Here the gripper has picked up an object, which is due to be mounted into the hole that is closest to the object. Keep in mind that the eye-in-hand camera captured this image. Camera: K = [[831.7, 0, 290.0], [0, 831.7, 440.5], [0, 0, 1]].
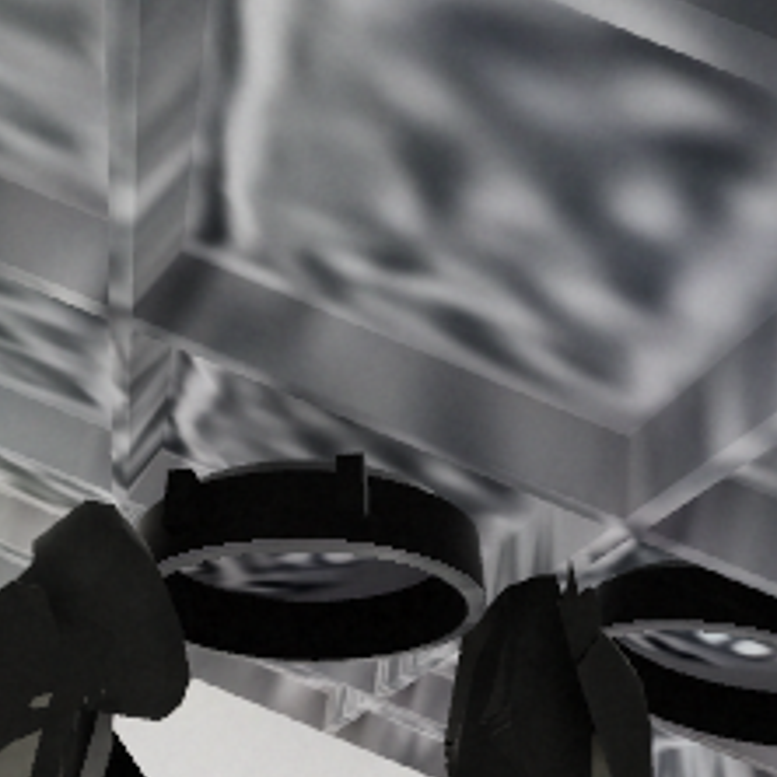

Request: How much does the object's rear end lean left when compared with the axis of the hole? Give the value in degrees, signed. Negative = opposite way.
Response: -18
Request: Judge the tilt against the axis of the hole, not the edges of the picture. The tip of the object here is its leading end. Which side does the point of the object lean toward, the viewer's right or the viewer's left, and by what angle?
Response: The viewer's left, 18°
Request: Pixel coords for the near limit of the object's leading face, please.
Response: (332, 454)
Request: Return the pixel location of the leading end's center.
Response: (306, 532)
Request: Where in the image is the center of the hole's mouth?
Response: (324, 510)
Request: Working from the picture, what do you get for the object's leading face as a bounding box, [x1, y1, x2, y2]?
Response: [148, 453, 466, 588]
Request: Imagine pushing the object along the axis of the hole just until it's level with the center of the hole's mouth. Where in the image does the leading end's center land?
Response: (327, 477)
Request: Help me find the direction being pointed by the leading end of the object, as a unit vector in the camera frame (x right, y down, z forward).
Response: [0.02, -0.86, 0.51]
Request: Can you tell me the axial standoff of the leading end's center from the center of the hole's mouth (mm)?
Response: 9.2 mm
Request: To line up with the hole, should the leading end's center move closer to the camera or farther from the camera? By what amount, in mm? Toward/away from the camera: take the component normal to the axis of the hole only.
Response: Farther, 10.8 mm
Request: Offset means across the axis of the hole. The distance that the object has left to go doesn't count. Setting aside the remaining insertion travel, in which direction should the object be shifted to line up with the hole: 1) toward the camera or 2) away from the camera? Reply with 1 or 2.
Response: 2
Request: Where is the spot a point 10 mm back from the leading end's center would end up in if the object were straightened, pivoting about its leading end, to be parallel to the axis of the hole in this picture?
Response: (281, 596)
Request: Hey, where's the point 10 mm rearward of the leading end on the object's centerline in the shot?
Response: (305, 600)
